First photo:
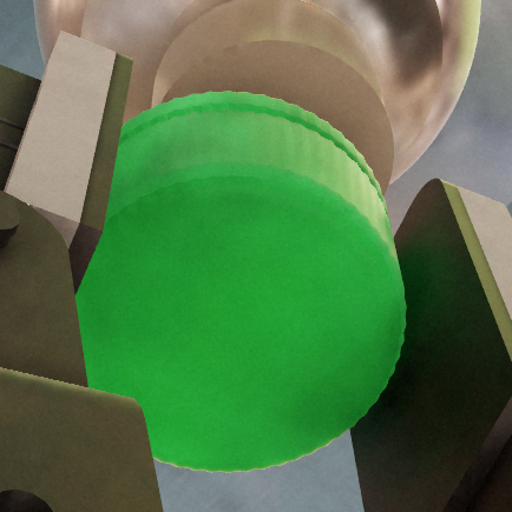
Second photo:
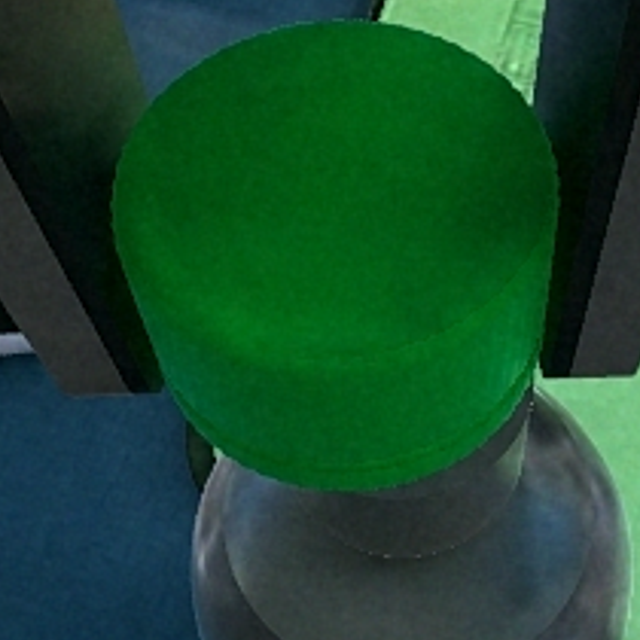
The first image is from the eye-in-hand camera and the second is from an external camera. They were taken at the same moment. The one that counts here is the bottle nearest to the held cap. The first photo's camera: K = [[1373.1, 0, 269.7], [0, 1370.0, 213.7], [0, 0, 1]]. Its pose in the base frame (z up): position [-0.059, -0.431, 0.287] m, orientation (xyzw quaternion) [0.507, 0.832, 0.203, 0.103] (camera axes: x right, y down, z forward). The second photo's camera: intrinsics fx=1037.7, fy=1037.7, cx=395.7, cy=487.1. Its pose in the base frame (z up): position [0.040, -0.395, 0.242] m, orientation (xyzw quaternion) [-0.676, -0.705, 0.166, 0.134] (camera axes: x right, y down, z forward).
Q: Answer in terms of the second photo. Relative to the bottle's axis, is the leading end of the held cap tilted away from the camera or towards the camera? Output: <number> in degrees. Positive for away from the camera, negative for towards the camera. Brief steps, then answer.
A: If it were straight, the held cap would be seen about 34° from end-on
It's seen about 35° from end-on
Its tail end leans 35 - 34 = 1° away from the camera, so its leading end points towards the camera
Final answer: -1
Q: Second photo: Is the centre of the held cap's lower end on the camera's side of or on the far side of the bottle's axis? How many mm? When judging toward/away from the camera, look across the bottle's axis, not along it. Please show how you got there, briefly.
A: The second photo: leading end at x=350, y=323, bottle at x=398, y=374
The first photo: leading end at x=226, y=240, bottle at x=270, y=157
Let g be the gap along the axis, d the offset away from the second photo's camera, and s the offset to the right in the second photo
s ≈ -3.7 mm
In the second photo it looks 4.3 mm out along the axis: 0.51 g + 0.86 d + 0.03 s = 4.3
In the first photo it looks 7.4 mm out along the axis: 0.41 g - 0.83 d + 0.38 s = 7.4
Solving: g = 14.5 mm, d = -3.5 mm
Final answer: Camera's side, 3.5 mm
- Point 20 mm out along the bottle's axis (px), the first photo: x=278, y=247
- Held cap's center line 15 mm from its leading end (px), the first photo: x=229, y=319
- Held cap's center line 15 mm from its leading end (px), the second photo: x=335, y=195
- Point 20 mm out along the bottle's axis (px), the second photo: x=390, y=241
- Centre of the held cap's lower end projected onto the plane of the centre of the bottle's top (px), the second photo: x=362, y=410
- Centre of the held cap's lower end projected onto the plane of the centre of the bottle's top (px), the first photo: x=225, y=176
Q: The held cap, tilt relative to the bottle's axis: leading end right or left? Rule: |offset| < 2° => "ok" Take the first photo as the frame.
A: ok
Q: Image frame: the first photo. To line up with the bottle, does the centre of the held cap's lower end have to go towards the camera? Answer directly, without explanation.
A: Yes
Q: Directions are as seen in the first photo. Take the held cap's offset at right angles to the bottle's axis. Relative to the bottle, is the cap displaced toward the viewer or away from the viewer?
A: Away from the viewer
